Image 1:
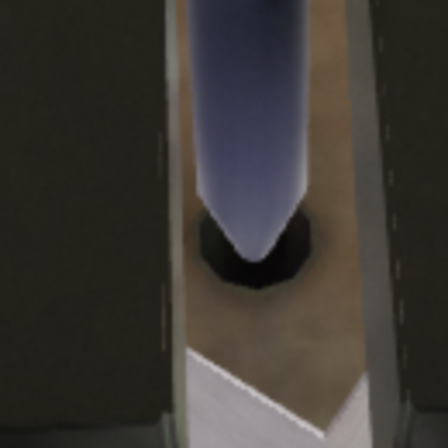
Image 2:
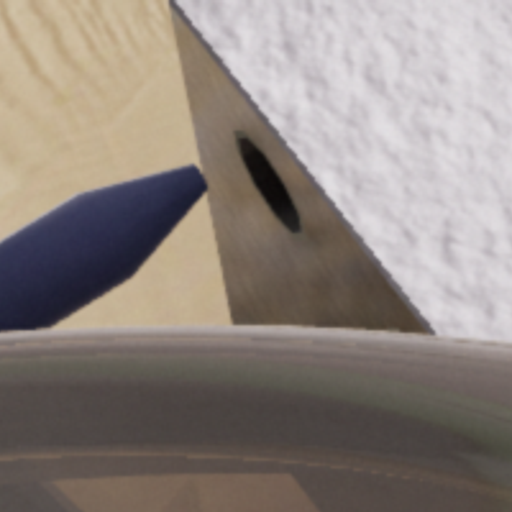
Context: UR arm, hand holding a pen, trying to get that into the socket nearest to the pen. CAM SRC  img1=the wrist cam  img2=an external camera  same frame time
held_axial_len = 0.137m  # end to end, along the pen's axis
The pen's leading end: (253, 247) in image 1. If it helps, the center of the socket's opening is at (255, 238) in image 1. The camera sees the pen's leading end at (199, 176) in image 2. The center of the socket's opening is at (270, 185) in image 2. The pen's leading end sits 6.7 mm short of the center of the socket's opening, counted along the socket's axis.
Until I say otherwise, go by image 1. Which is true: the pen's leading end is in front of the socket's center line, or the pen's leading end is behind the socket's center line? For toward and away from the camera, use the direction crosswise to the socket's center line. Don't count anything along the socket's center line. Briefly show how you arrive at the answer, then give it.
Image 1: leading end at (253, 247), socket at (255, 238)
Image 2: leading end at (199, 176), socket at (270, 185)
Let g be the gap along the axis, d the offset away from image 1's camera, and s the offset to the right in image 1
s ≈ -0.2 mm
In image 1 it looks -1.0 mm out along the axis: 0.54 g + 0.84 d = -1.0
In image 2 it looks 6.0 mm out along the axis: 0.98 g + 0.09 d + 0.19 s = 6.0
Solving: g = 6.7 mm, d = -5.5 mm
Final answer: In front
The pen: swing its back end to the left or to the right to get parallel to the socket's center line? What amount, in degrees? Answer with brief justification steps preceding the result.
Leading end at (253, 247)
30 mm back along its center line: (249, 63)
If it were straight, that would be at (250, 64)
The difference has a component of 0.9 px to the left
At about 11.0 px/mm, that's 0.9 / 11.0 = 0.1 mm
Its back end leans asin(0.1 / 30) = 0° that way
Final answer: 0 deg
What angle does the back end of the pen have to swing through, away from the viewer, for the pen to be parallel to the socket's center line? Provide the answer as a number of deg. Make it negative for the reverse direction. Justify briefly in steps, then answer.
Leading end at (253, 247)
30 mm back along its center line: (249, 63)
If it were straight, that would be at (250, 64)
The difference has a component of 1.6 px away from the viewer
At about 8.68 px/mm, that's 1.6 / 8.68 = 0.2 mm
Its back end leans asin(0.2 / 30) = 0° that way
Final answer: 0
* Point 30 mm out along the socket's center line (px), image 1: (252, 63)
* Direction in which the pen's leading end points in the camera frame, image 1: [0.02, 0.73, 0.68]
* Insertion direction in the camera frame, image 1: [0.02, 0.73, 0.68]
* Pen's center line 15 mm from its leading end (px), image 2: (84, 247)
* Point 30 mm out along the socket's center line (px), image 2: (39, 325)
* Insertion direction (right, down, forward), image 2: [0.84, -0.51, 0.15]
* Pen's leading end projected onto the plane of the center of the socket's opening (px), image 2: (251, 145)
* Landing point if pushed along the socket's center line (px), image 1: (254, 282)
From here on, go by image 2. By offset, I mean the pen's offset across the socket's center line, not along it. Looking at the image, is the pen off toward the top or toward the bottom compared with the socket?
It's off toward the top of the image.
